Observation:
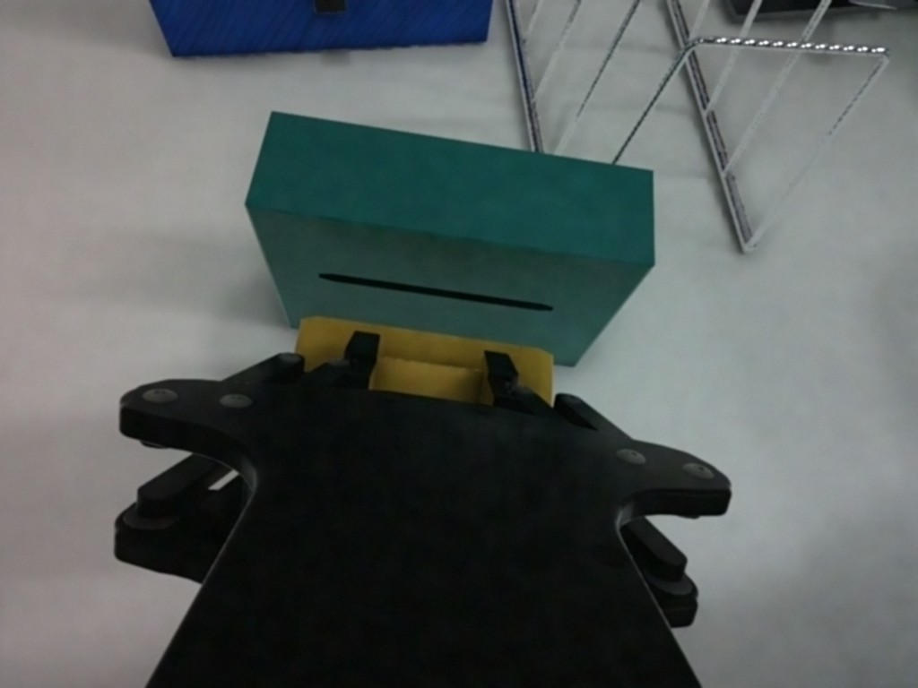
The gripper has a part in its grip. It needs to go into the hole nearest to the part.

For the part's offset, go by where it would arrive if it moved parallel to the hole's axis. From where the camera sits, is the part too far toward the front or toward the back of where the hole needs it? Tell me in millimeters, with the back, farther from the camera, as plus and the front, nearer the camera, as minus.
-7.4 mm

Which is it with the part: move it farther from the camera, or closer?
Move it farther from the camera, 7.4 mm.

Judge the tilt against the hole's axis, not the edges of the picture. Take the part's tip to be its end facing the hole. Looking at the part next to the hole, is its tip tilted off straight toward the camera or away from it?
Its tip is tilted off away from the camera.

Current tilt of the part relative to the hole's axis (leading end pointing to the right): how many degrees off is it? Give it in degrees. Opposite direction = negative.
-1

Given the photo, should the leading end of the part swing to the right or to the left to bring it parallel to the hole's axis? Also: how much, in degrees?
right, 1 degree

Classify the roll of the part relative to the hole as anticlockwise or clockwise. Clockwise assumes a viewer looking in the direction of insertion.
clockwise

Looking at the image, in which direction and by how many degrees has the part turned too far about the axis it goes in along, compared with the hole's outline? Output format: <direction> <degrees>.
clockwise 2

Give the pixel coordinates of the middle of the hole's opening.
(437,292)

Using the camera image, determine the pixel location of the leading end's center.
(429,335)

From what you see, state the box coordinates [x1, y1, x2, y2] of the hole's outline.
[317, 271, 554, 312]

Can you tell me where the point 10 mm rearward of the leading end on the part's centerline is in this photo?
(425,367)

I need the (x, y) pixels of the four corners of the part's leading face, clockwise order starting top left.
(303,313), (553,350), (549,356), (304,320)

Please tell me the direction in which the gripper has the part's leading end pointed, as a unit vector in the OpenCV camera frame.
[0.09, -0.88, 0.46]

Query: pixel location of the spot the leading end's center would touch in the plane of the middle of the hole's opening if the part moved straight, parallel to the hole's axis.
(437,280)

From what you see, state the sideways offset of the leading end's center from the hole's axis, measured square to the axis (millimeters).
7.4 mm
